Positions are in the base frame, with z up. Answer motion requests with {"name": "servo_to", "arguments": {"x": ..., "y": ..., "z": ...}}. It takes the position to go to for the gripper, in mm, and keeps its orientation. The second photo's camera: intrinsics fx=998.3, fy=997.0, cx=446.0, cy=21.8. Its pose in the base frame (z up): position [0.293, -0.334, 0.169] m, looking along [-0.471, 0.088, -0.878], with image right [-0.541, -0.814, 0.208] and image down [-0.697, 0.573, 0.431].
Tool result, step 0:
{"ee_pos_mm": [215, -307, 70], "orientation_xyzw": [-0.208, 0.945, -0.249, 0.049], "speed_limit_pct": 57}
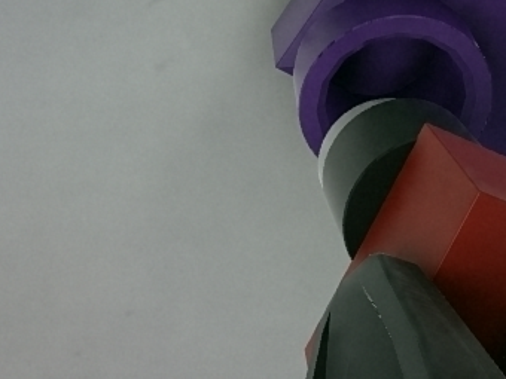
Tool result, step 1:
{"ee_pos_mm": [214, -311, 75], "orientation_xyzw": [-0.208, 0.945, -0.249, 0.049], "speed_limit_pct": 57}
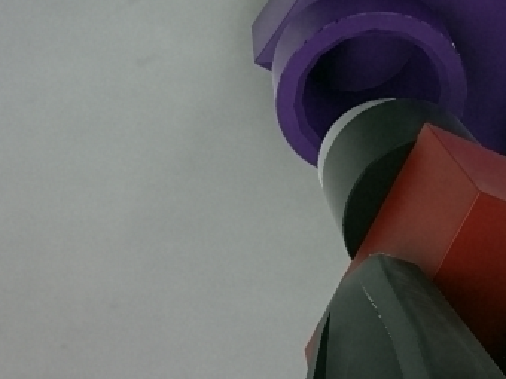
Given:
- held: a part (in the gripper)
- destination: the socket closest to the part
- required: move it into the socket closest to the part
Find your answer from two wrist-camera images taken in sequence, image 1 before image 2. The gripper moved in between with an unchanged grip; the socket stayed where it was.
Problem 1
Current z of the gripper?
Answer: 75 mm
